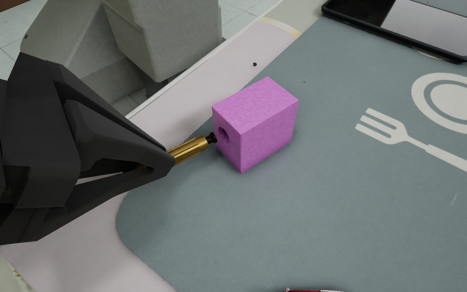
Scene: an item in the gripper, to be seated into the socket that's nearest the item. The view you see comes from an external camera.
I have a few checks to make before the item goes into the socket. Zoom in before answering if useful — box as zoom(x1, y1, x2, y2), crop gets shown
zoom(160, 90, 260, 190)
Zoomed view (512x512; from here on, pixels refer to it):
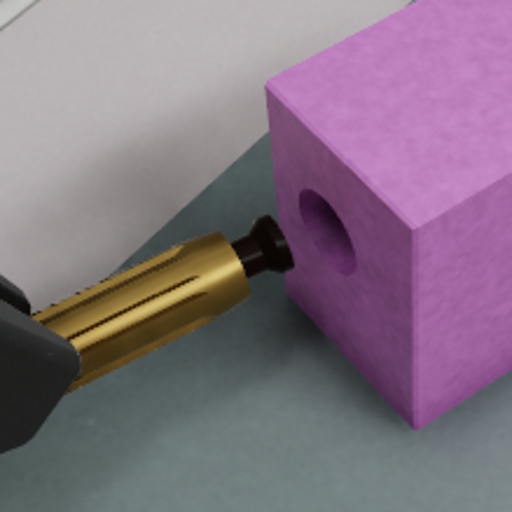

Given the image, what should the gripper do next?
Swing the item's rear end 3.7° toward the bottom of the picture and 5.7° to the near side, pivoting on its leading end. Move the item 2 mm toward the bottom of the picture. Then guide it straight in.

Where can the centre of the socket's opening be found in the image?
(327, 232)

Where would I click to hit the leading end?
(281, 240)

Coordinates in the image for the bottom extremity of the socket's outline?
(352, 275)

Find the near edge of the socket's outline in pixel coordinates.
(342, 223)

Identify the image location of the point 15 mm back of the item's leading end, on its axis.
(176, 291)

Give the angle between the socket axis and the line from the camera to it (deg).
69.4

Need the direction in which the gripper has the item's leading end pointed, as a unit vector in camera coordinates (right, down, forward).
[0.86, -0.44, 0.27]

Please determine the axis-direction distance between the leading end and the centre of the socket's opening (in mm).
6

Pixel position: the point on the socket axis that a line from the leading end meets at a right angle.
(288, 254)

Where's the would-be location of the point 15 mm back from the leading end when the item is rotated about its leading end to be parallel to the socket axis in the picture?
(182, 297)

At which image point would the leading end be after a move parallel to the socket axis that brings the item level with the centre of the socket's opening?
(319, 218)
